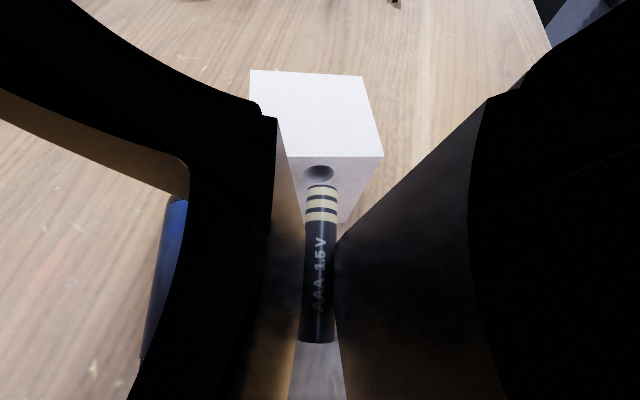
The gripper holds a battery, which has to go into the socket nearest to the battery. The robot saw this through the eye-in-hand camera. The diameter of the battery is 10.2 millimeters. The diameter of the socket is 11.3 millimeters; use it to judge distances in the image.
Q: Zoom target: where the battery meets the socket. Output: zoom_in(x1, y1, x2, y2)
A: zoom_in(230, 160, 410, 340)
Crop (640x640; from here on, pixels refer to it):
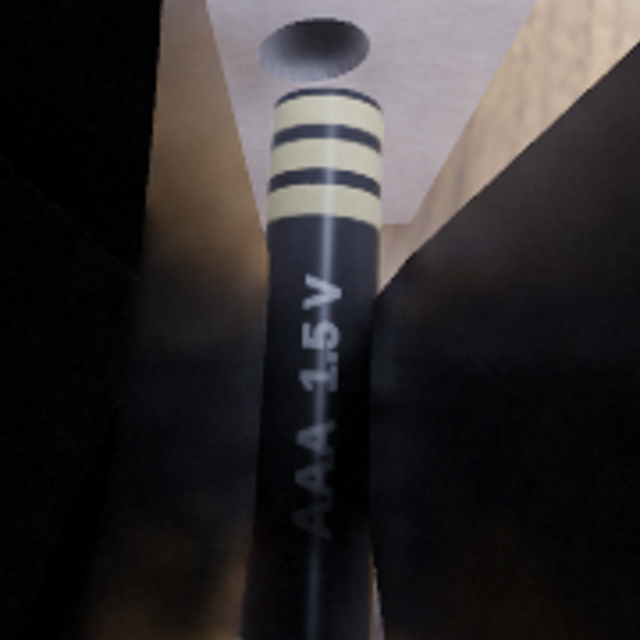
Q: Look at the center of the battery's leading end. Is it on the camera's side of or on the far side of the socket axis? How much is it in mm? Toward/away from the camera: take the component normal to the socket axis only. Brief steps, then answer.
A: Leading end at (328, 98), socket at (314, 52)
Gap along the axis ≈ 7.4 mm
Pushed straight in, it lands at (319, 33)
Its miss has a component of 18.0 px towards the camera
Scale that way ≈ 5.71 px/mm
Offset = 18.0 / 5.71 = 3.2 mm
=> camera's side, 3.2 mm
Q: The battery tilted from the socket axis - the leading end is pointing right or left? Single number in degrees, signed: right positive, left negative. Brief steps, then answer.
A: Leading end at (328, 98)
30 mm back along its center line: (313, 437)
If it were straight, that would be at (371, 430)
The difference has a component of 59.9 px left
At about 12.67 px/mm, that's 59.9 / 12.67 = 4.7 mm
Its tail end leans asin(4.7 / 30) = 9° that way, so its leading end points right
=> 9
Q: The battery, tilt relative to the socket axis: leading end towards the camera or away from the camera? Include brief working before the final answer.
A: If it were straight, the battery would be seen about 60° from end-on
It's seen about 65° from end-on
Its tail end leans 65 - 60 = 5° away from the camera, so its leading end points towards the camera
=> towards
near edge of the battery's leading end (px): (324, 74)
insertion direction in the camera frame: [-0.11, -0.88, 0.46]
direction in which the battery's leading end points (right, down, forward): [0.04, -0.93, 0.37]
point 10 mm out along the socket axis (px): (325, 139)
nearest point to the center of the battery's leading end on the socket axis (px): (322, 116)
